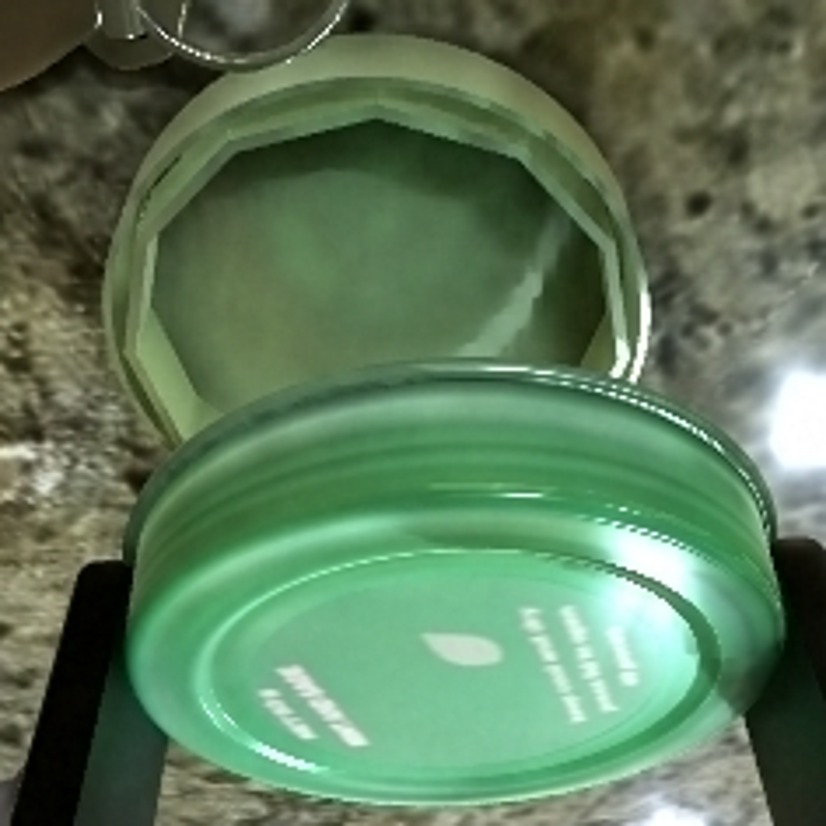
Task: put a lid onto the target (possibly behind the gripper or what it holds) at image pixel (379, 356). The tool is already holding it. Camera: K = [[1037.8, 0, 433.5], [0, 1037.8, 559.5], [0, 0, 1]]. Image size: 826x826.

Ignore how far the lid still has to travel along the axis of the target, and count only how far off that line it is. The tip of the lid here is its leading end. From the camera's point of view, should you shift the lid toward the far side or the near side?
The near side
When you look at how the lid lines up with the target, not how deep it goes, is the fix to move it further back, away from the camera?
No
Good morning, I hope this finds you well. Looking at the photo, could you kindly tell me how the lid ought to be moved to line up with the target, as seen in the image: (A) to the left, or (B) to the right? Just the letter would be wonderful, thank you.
A
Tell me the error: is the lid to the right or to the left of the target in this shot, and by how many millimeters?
To the right, 8 millimeters
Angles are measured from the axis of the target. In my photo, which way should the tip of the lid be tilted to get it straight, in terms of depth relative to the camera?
Away from the camera
